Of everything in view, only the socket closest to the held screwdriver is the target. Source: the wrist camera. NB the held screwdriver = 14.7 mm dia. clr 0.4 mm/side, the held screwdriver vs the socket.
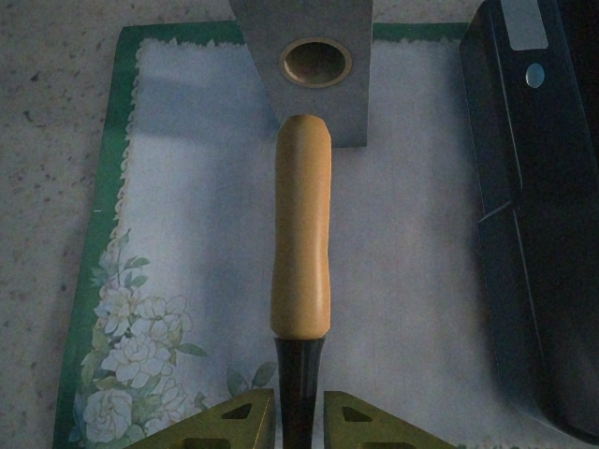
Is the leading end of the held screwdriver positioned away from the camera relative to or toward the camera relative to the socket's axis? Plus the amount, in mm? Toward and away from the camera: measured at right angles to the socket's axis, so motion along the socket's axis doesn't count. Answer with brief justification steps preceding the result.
Leading end at [303, 120], socket at [315, 65]
Gap along the axis ≈ 12.3 mm
Pushed straight in, it lands at [304, 80]
Its miss has a component of 15.9 px away from the camera
Scale that way ≈ 2.52 px/mm
Offset = 15.9 / 2.52 = 6.3 mm
So: Away, 6.3 mm
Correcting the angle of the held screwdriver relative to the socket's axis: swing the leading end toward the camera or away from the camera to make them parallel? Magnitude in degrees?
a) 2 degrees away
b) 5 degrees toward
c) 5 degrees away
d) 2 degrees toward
c
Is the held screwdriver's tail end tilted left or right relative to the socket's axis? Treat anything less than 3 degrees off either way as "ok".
ok
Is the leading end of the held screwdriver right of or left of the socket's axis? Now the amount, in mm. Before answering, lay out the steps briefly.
Leading end at [303, 120], socket at [315, 65]
Gap along the axis ≈ 12.3 mm
Pushed straight in, it lands at [304, 80]
Its miss has a component of 9.8 px left
Scale that way ≈ 3.77 px/mm
Offset = 9.8 / 3.77 = 2.6 mm
So: Left, 2.6 mm
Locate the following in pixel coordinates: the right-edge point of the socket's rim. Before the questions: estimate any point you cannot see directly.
[345, 65]
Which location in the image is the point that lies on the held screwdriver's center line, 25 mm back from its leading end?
[301, 213]
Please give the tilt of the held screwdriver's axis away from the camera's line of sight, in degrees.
65 degrees
